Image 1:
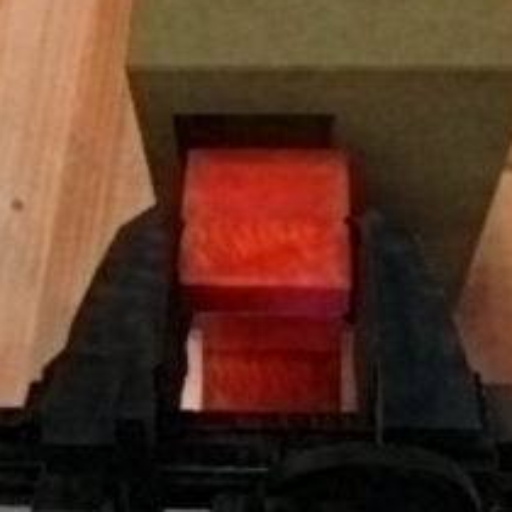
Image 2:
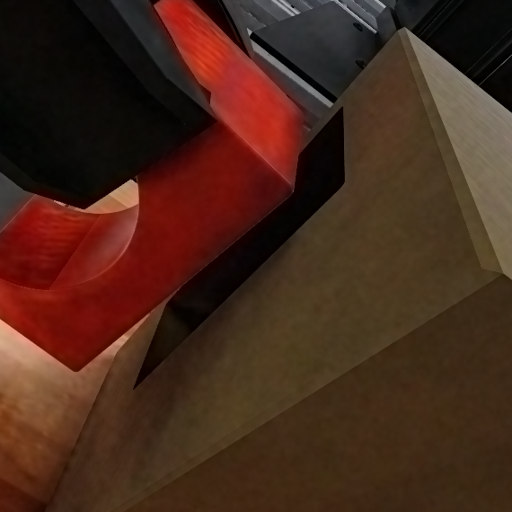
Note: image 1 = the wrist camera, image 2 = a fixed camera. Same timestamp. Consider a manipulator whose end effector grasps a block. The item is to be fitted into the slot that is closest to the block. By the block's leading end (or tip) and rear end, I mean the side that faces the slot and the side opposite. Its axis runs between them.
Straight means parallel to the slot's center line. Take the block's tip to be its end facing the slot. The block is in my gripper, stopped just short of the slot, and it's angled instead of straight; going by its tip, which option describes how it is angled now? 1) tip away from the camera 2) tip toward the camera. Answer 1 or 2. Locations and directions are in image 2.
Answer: 1
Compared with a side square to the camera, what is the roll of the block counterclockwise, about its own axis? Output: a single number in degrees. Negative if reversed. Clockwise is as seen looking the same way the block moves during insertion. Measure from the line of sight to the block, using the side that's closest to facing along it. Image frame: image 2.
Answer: -35
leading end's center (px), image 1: [271, 245]
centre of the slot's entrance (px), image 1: [258, 202]
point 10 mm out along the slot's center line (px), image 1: [257, 245]
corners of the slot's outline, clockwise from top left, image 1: [171, 113], [337, 114], [326, 271], [199, 270]
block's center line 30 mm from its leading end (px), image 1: [267, 377]
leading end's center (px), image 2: [180, 258]
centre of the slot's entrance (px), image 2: [226, 263]
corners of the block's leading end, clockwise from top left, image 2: [118, 292], [307, 114], [297, 191], [75, 375]
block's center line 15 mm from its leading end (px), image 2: [119, 207]
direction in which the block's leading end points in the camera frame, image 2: [0.77, 0.60, 0.23]
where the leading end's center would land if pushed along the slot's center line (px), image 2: [215, 280]
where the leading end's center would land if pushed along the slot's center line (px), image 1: [272, 210]
